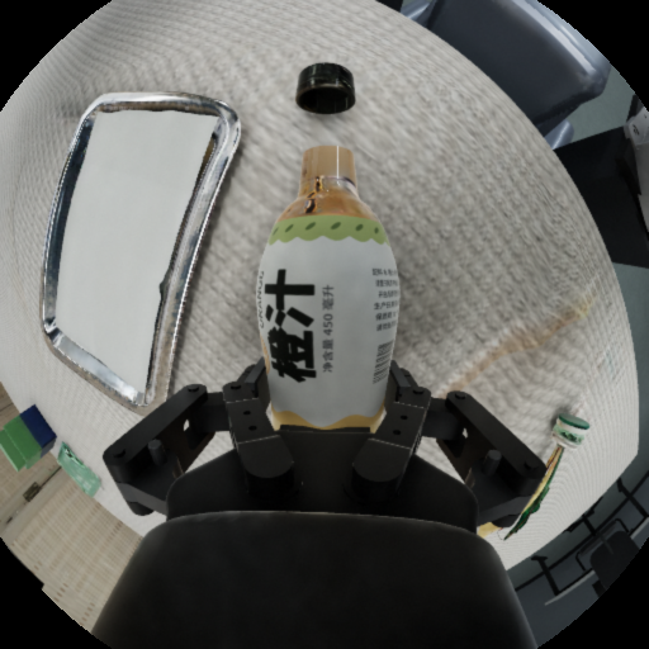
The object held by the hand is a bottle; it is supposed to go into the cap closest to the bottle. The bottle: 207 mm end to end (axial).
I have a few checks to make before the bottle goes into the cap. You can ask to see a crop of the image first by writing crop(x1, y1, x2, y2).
crop(120, 10, 460, 350)
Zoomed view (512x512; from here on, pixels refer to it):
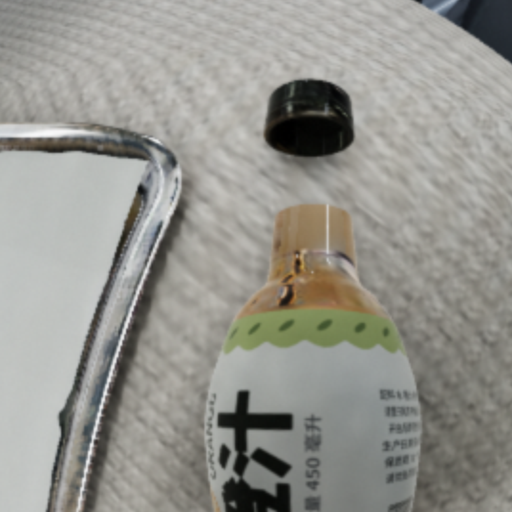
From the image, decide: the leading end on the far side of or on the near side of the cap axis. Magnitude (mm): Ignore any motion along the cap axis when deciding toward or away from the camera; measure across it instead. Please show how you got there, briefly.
Leading end at x=313, y=220, cap at x=309, y=137
Gap along the axis ≈ 33.5 mm
Pushed straight in, it lands at x=314, y=140
Its miss has a component of 2.7 px to the far side
Scale that way ≈ 1.35 px/mm
Offset = 2.7 / 1.35 = 2.0 mm
So: Far side, 2.0 mm
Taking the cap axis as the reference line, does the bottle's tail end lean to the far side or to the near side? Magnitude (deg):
Near side, 4 deg
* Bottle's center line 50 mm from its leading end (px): x=313, y=362
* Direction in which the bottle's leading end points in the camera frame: [0.00, -0.98, -0.19]
